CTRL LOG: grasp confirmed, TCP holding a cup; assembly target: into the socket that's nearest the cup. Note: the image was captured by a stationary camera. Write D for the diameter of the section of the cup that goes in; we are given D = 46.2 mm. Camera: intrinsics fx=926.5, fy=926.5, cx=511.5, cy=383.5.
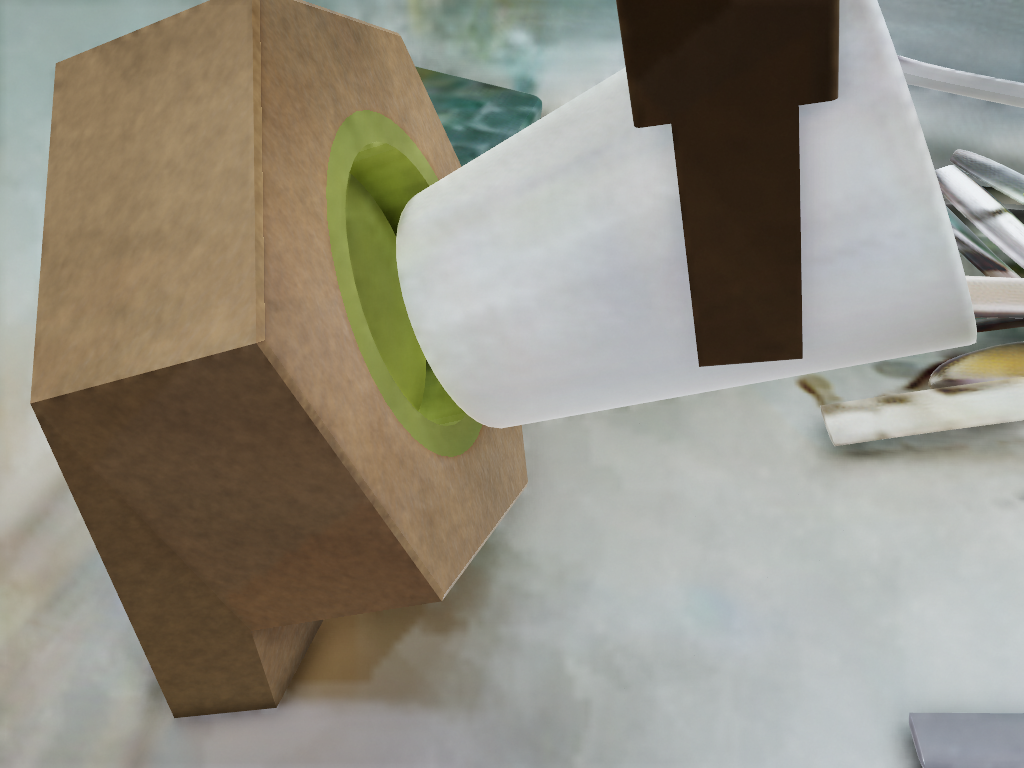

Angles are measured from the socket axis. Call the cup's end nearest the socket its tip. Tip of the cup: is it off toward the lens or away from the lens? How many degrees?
Away from the lens, 5°

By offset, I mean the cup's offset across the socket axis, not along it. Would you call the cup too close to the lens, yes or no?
No

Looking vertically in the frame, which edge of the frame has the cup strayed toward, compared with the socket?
The bottom edge

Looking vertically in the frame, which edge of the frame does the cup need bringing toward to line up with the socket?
The top edge

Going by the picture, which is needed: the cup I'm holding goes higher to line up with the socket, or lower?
higher

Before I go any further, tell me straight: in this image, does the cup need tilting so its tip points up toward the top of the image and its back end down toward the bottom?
Yes

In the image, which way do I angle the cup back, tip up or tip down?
Tip up

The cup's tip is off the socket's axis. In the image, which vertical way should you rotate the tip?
Up
